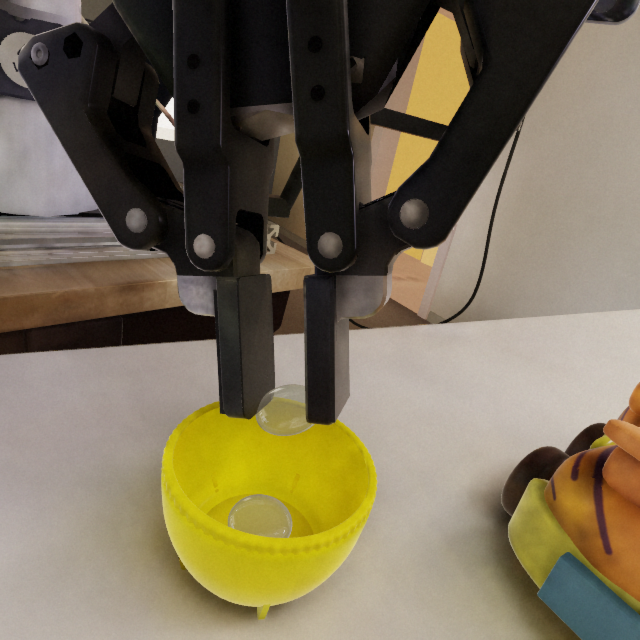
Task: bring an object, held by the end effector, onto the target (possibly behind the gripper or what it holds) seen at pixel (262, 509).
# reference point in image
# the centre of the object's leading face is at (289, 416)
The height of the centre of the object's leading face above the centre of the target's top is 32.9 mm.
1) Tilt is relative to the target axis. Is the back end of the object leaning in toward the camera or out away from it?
toward
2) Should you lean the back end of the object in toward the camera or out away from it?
away
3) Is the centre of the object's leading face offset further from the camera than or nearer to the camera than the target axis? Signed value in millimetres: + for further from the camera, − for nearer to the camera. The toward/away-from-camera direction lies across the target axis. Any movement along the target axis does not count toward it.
3
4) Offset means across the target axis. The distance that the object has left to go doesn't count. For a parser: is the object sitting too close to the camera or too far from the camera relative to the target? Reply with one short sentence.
It is too far from the camera.
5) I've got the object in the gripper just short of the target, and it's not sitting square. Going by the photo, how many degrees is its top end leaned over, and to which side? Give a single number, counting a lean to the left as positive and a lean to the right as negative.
15°
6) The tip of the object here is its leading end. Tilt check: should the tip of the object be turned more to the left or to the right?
left
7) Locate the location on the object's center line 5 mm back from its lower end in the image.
(288, 401)
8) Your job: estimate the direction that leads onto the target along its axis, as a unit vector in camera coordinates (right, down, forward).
[-0.20, 0.91, 0.37]
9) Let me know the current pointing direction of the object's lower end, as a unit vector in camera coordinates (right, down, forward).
[0.07, 0.91, 0.41]
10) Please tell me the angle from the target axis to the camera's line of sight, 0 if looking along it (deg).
44 degrees
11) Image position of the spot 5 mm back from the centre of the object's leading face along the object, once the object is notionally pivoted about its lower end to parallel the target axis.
(292, 401)
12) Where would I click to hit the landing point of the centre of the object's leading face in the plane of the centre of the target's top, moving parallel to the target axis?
(271, 503)
